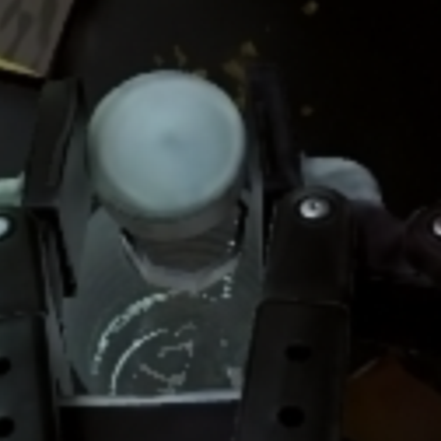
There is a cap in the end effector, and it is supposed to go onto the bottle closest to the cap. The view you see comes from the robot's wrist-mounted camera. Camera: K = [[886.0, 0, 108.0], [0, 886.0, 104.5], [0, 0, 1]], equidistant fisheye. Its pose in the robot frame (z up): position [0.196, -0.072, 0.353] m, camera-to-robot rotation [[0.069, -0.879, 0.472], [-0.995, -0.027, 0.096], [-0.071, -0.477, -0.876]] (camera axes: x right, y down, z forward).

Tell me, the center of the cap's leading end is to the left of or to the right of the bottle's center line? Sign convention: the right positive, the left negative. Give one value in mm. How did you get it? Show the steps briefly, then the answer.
Lower end at [169, 166], bottle at [184, 219]
Gap along the axis ≈ 3.1 mm
Pushed straight on, it lands at [169, 173]
Its miss has a component of 14.9 px to the left
Scale that way ≈ 5.28 px/mm
Offset = 14.9 / 5.28 = 2.8 mm
Answer: -2.8
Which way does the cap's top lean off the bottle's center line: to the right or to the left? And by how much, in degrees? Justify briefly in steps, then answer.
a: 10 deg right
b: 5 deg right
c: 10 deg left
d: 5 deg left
Lower end at [169, 166]
10 mm back along its center line: [164, 145]
If it were straight, that would be at [169, 143]
The difference has a component of 4.8 px to the left
At about 5.61 px/mm, that's 4.8 / 5.61 = 0.9 mm
Its top leans asin(0.9 / 10) = 5° that way, so its lower end points to the right
Answer: d
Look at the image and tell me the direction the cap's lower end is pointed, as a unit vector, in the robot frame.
[0.04, -0.08, -1.00]
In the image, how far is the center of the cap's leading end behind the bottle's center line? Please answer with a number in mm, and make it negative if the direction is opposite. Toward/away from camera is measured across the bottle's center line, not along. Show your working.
Lower end at [169, 166], bottle at [184, 219]
Gap along the axis ≈ 3.1 mm
Pushed straight on, it lands at [169, 173]
Its miss has a component of 46.6 px away from the viewer
Scale that way ≈ 4.87 px/mm
Offset = 46.6 / 4.87 = 9.6 mm
Answer: +9.6
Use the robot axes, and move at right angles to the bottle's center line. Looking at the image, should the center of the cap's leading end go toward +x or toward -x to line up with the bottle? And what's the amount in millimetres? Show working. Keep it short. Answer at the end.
Move to the right ≈ 2.8 mm, along [0.04, -1.00, 0.00]
Move away from the viewer ≈ -9.6 mm, along [1.00, 0.04, 0.00]
x: 2.8 × 0.04 + -9.6 × 1.0 = -9.5 mm
Answer: 9.5 mm -x
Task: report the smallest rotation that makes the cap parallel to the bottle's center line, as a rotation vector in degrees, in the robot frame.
[5, 3, 0]
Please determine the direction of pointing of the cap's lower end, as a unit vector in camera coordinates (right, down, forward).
[0.16, 0.44, 0.89]
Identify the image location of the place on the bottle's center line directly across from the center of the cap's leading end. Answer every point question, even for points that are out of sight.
[184, 213]
